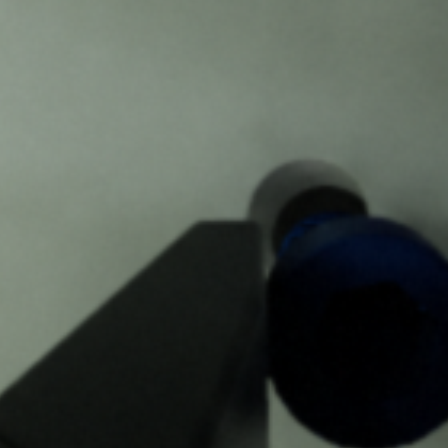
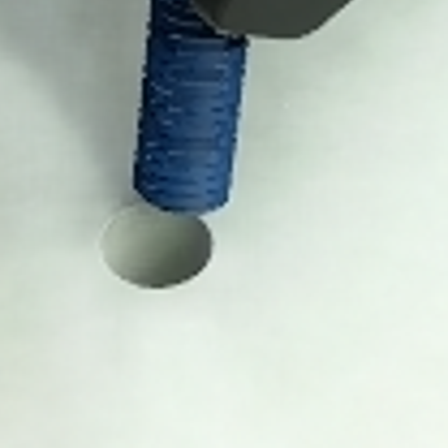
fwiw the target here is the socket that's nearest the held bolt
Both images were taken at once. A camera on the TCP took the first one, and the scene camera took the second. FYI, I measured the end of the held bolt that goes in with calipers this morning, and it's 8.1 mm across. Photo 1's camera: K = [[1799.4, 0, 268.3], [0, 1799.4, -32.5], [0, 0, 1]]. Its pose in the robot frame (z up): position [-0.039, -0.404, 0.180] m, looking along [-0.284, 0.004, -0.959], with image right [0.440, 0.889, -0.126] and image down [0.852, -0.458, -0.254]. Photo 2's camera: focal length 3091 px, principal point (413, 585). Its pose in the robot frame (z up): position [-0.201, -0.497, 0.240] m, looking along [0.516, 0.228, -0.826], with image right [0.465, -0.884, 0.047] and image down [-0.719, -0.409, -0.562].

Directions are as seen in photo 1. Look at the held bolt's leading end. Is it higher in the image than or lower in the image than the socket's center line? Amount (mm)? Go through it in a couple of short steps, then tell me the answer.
Leading end at (331, 265), socket at (308, 219)
Gap along the axis ≈ 2.5 mm
Pushed straight in, it lands at (334, 268)
Its miss has a component of 49.8 px toward the bottom of the picture
Scale that way ≈ 13.45 px/mm
Offset = 49.8 / 13.45 = 3.7 mm
=> lower, 3.7 mm
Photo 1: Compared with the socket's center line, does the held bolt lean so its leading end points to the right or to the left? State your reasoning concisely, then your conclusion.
Leading end at (331, 265)
20 mm back along its center line: (359, 316)
If it were straight, that would be at (301, 235)
The difference has a component of 56.0 px to the right
At about 16.0 px/mm, that's 56.0 / 16.0 = 3.5 mm
Its top leans asin(3.5 / 20) = 10° that way, so its leading end points to the left
=> left
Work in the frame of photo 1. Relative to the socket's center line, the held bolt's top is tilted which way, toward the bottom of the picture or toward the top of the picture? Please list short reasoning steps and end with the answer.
Leading end at (331, 265)
20 mm back along its center line: (359, 316)
If it were straight, that would be at (301, 235)
The difference has a component of 80.4 px toward the bottom of the picture
At about 16.23 px/mm, that's 80.4 / 16.23 = 5.0 mm
Its top leans asin(5.0 / 20) = 14° that way, so its leading end points toward the top of the picture
=> down
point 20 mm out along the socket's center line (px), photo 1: (275, 182)
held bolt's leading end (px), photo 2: (180, 190)
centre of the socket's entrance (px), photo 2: (156, 244)
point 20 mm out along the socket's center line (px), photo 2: (150, 73)
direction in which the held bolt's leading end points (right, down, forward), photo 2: [-0.14, 0.77, 0.62]
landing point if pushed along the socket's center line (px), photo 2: (181, 210)
